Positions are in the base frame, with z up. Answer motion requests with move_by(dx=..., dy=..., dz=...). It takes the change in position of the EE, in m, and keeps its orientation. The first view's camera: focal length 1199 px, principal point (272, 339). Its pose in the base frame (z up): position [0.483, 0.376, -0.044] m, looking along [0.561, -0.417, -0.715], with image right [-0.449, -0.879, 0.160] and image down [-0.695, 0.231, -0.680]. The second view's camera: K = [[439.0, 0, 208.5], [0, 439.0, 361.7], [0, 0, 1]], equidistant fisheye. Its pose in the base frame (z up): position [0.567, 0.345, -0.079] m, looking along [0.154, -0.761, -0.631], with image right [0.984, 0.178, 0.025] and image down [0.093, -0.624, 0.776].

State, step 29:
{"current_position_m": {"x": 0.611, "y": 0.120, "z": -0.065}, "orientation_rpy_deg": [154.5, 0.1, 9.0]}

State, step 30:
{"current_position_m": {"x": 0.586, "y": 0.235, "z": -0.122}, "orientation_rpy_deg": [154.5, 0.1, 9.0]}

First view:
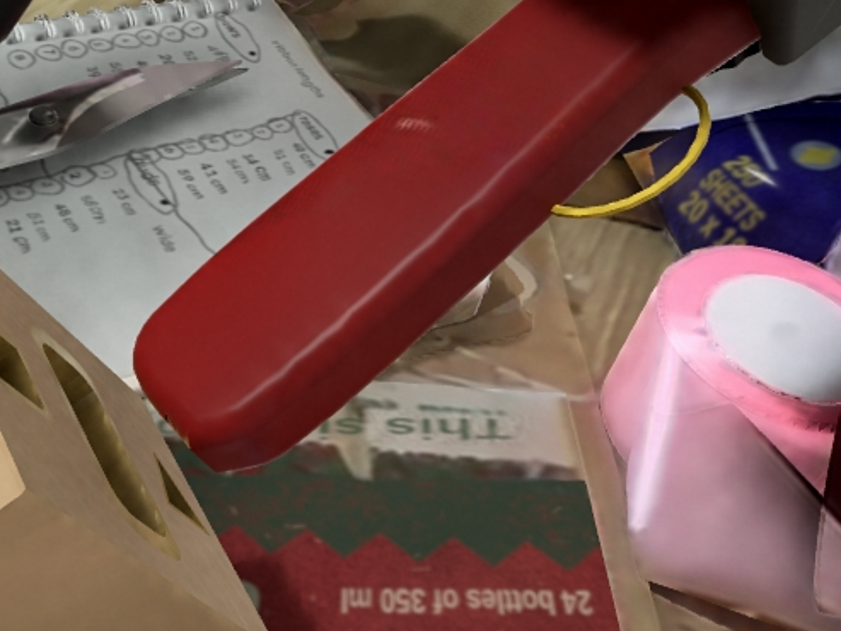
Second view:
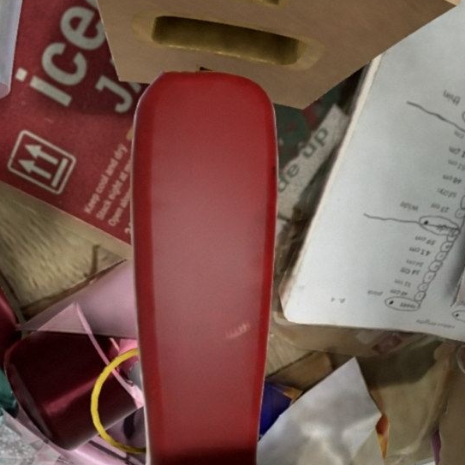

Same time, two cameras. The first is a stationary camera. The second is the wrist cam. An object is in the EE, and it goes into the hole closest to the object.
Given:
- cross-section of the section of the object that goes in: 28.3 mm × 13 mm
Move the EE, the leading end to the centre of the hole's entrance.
move_by(dx=0.003, dy=0.008, dz=-0.004)
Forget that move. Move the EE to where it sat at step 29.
move_by(dx=0.025, dy=-0.115, dz=0.057)
